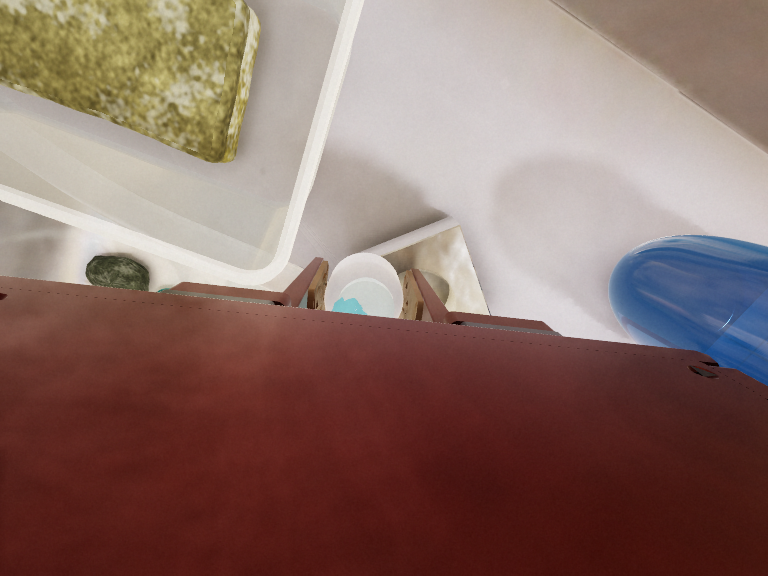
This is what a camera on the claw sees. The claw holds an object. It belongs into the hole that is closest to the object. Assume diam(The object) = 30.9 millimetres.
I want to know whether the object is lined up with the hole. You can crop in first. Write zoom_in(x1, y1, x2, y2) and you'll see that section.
zoom_in(200, 120, 540, 460)
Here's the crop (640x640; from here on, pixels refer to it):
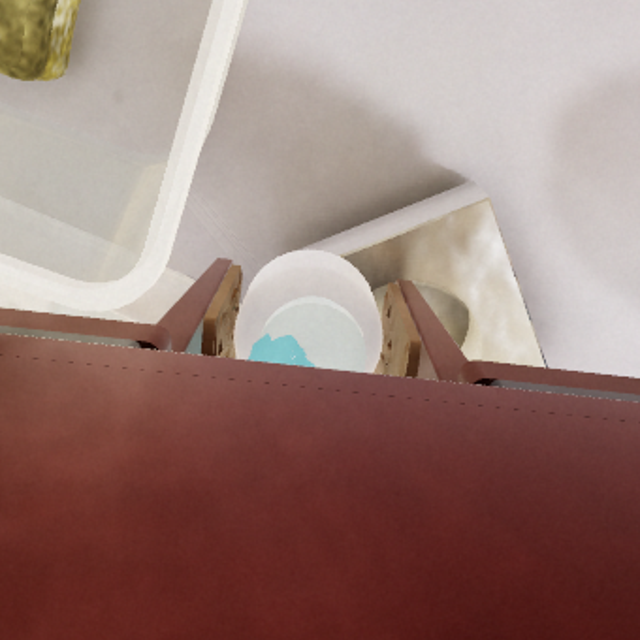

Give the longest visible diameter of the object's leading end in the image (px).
132

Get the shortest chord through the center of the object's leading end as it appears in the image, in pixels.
127

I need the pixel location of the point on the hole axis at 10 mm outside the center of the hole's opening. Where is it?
[411, 367]

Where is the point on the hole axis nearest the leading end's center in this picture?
[409, 355]

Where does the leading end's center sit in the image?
[309, 315]

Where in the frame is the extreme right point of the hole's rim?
[482, 355]

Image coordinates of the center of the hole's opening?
[409, 351]

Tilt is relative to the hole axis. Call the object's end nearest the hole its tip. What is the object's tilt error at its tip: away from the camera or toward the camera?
The tip is off by 5° away from the camera.

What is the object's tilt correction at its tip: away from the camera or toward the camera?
The tip needs 5° toward the camera.

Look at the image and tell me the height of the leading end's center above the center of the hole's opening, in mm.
3

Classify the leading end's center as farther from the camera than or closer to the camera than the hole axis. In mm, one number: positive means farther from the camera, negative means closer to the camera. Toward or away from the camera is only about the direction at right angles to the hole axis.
-9

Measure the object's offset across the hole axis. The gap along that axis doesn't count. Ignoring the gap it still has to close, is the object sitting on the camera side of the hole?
Yes

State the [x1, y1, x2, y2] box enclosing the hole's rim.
[336, 281, 482, 416]

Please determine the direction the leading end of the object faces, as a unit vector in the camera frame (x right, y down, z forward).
[-0.04, -0.24, 0.97]

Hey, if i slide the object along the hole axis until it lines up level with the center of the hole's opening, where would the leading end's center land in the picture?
[310, 311]

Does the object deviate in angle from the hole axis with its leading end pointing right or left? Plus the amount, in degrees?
4° left
